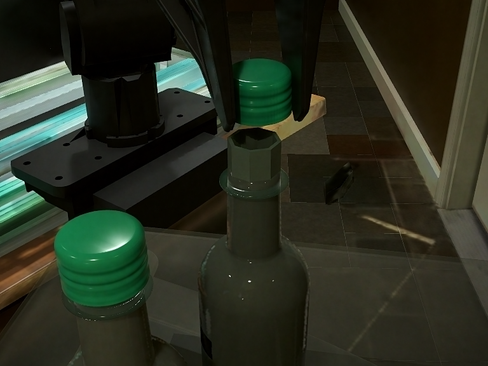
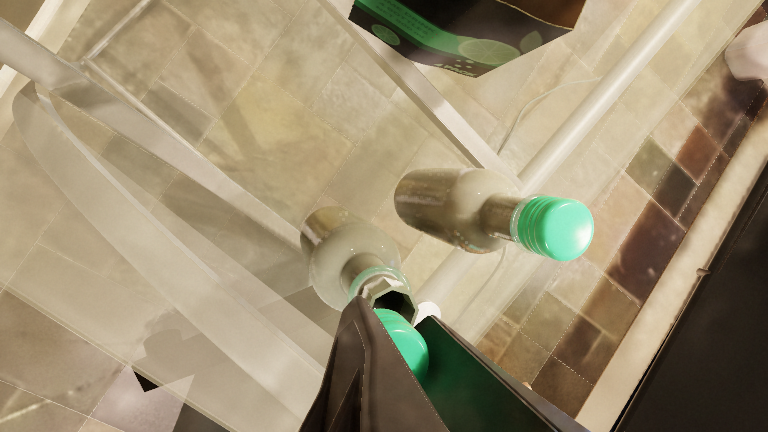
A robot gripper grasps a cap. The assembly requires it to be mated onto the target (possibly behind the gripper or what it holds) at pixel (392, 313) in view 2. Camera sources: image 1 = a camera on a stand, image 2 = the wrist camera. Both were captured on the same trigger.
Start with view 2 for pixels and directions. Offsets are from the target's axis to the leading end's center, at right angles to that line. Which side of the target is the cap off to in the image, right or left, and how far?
Left, 7.4 mm
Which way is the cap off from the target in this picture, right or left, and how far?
Left, 7.4 mm
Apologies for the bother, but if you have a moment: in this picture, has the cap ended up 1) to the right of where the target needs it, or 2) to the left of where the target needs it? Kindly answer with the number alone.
2
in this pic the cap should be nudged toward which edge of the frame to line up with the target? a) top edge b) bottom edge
a
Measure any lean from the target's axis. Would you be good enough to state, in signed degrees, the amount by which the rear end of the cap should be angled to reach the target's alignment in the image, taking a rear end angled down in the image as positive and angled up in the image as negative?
+2°
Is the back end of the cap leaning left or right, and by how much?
Right, 3°
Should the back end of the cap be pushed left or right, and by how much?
Left, 3°
